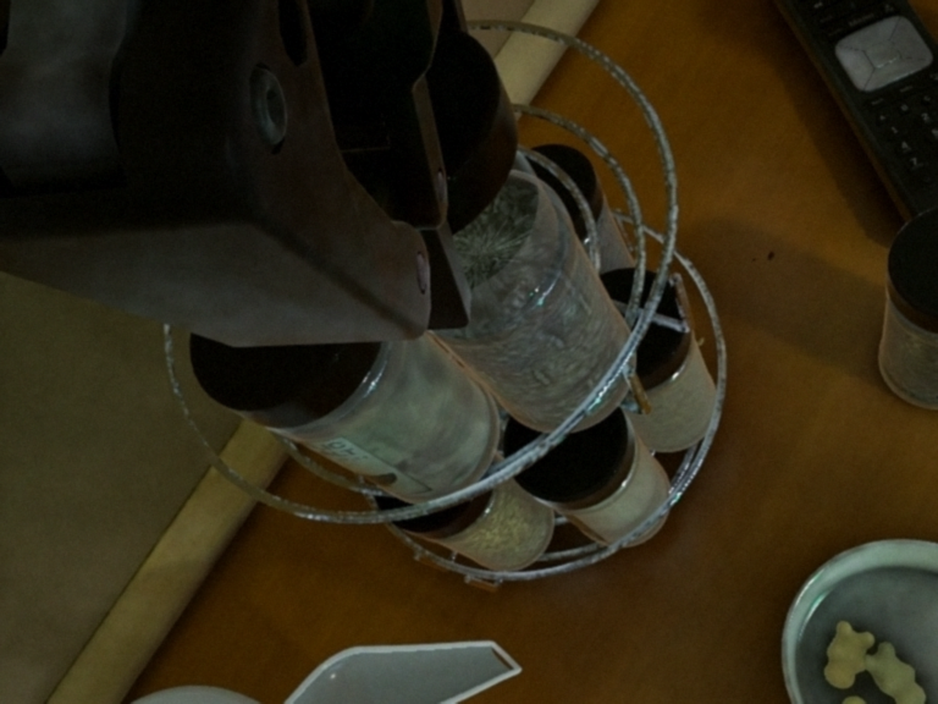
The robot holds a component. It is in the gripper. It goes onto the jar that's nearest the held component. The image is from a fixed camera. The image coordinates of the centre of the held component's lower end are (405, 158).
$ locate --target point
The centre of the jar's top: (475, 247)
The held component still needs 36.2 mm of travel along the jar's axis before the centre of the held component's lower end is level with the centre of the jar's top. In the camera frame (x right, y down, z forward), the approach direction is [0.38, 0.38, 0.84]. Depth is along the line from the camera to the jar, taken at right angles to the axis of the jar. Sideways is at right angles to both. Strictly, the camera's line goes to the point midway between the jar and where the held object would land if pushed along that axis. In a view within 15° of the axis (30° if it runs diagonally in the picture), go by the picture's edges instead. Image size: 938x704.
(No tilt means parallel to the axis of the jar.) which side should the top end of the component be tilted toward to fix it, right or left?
left

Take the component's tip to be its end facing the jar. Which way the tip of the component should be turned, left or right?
It should be turned to the right.

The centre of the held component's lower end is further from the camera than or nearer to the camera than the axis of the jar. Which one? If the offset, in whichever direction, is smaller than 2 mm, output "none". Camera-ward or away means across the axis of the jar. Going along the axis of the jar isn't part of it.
none

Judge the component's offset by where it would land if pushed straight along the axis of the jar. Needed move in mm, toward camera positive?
-1.0 mm
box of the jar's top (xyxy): [390, 166, 567, 334]
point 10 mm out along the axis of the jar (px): (458, 225)
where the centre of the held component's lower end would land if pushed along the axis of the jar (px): (476, 251)
